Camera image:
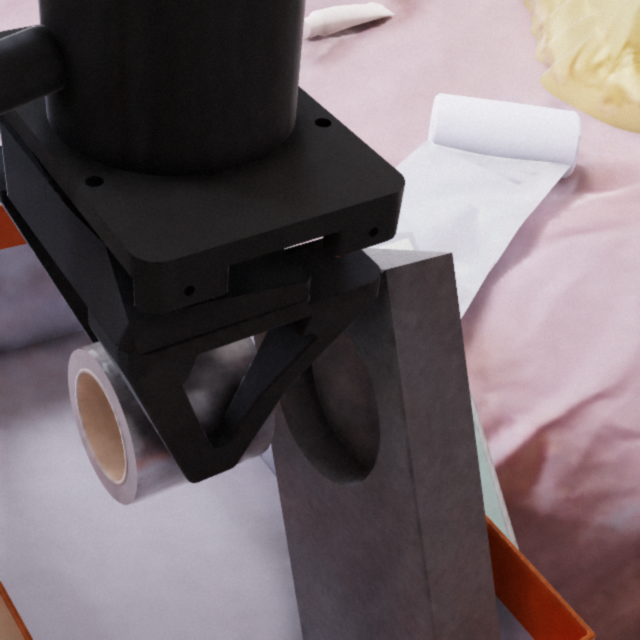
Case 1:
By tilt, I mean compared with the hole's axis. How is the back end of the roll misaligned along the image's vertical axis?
Tilted down
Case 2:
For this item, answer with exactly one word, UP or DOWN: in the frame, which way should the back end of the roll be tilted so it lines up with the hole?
UP
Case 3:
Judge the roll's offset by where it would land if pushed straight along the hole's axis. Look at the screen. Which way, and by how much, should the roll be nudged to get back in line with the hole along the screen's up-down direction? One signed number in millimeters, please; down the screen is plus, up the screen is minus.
+11.7 mm
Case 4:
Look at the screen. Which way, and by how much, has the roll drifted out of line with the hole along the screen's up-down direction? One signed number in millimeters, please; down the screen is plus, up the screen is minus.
-11.7 mm
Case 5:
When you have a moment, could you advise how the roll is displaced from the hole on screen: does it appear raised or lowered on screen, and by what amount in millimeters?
Raised, 11.7 mm
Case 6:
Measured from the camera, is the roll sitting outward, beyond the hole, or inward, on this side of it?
Outward
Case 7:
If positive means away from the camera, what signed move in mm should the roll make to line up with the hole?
-27.1 mm
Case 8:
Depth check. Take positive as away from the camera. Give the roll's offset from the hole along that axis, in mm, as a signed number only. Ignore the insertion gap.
+27.1
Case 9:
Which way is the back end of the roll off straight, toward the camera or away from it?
Away from the camera, by 2°.
